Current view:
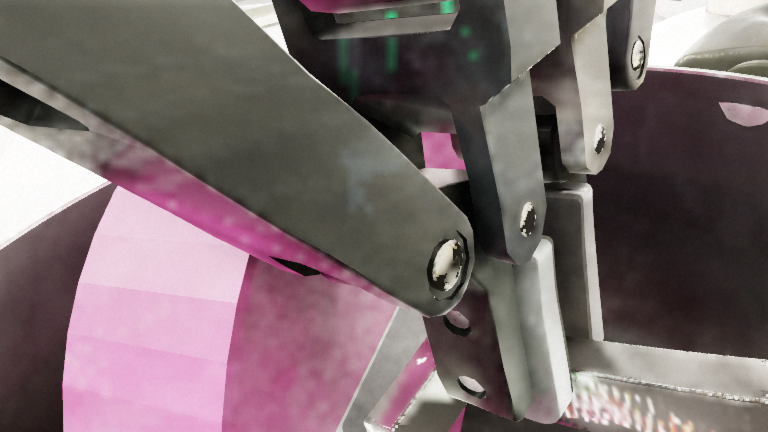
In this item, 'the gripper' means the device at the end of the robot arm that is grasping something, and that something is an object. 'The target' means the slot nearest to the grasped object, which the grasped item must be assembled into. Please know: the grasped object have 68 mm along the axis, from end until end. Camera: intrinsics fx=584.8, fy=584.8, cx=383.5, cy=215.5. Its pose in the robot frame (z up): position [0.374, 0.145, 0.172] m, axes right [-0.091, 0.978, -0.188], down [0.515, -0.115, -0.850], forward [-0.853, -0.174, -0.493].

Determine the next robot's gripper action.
Tilt the object's back end 20° away from the camera, pivoting on its leading end. Then slide it straight in.

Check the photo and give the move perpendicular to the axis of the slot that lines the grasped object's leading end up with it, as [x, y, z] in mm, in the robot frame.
[0.3, -0.1, 0.0]

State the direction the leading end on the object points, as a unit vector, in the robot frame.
[-0.52, -0.82, -0.24]

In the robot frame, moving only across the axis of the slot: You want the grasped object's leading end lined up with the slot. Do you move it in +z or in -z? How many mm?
0.0 mm
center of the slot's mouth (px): (404, 340)
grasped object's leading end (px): (444, 345)
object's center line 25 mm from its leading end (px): (546, 360)
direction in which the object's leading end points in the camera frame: [-0.71, 0.04, 0.70]
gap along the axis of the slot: 9.5 mm
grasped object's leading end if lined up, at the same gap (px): (443, 346)
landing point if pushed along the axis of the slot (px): (404, 339)
